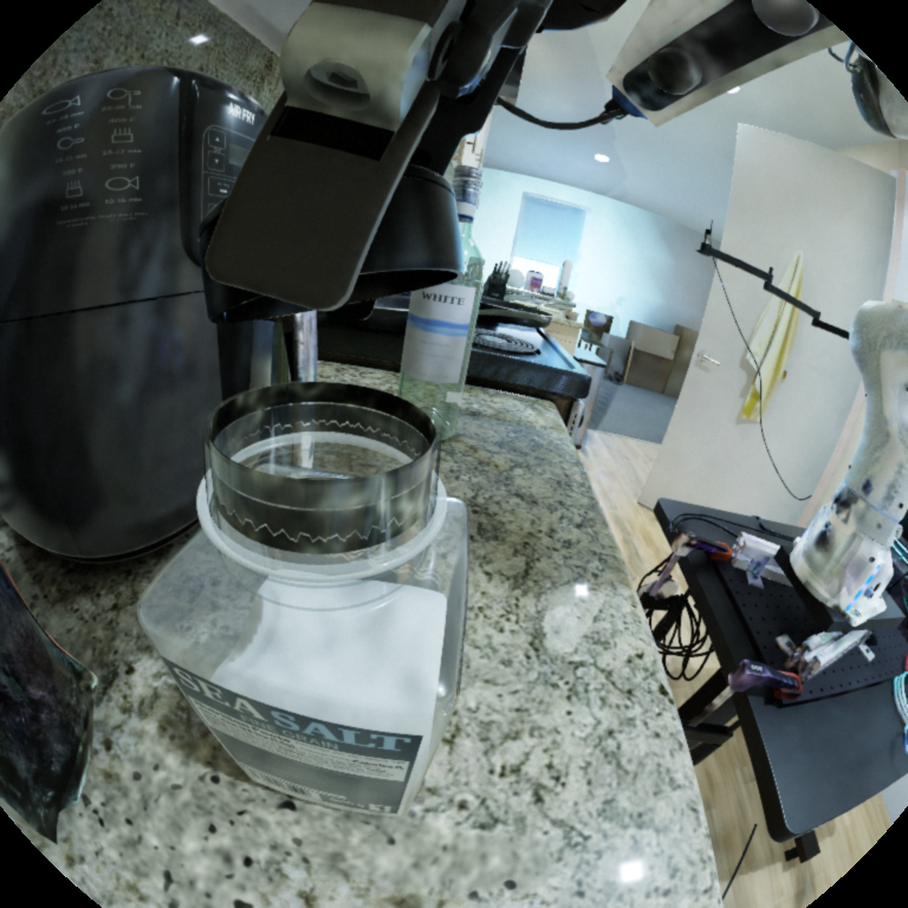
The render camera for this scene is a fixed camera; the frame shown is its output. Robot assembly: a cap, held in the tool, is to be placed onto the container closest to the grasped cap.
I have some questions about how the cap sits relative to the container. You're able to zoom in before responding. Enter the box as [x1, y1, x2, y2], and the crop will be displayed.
[110, 150, 520, 560]
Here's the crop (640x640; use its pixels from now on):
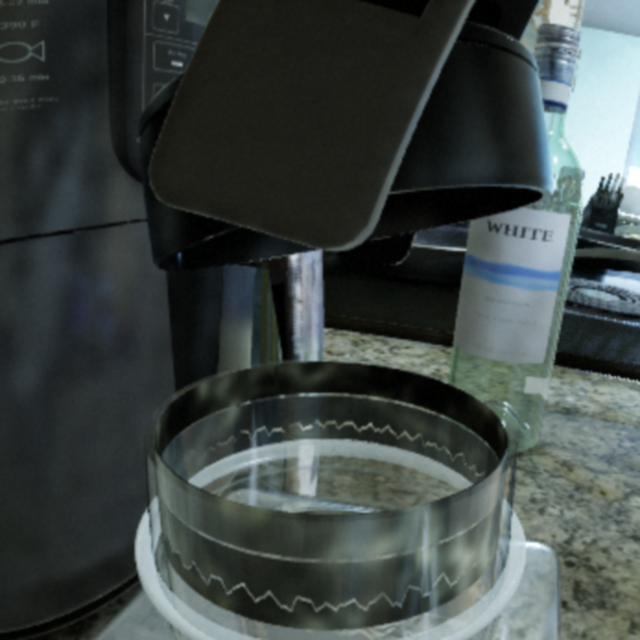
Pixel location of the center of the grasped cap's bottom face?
(354, 227)
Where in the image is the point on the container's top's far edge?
(335, 358)
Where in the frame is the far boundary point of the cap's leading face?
(359, 242)
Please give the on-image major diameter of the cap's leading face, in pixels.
407
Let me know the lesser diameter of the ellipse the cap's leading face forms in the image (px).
46
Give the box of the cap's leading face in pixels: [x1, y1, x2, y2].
[154, 183, 554, 272]
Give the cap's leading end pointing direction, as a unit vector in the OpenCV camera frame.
[0.13, 0.94, 0.33]
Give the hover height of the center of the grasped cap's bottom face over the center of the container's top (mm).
23.0
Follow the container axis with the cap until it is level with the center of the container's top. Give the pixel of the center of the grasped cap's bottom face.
(342, 384)
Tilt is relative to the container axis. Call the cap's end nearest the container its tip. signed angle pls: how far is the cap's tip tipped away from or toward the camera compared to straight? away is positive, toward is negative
-13°
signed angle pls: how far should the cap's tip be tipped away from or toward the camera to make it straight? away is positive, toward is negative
+13°
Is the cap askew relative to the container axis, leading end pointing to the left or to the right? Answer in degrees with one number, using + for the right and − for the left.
+14
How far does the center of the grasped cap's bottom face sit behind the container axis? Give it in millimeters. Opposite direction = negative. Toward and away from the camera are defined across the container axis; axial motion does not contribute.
+12.6
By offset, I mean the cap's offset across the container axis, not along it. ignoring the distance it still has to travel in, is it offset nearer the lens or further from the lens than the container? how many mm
further from the lens, 12.6 mm
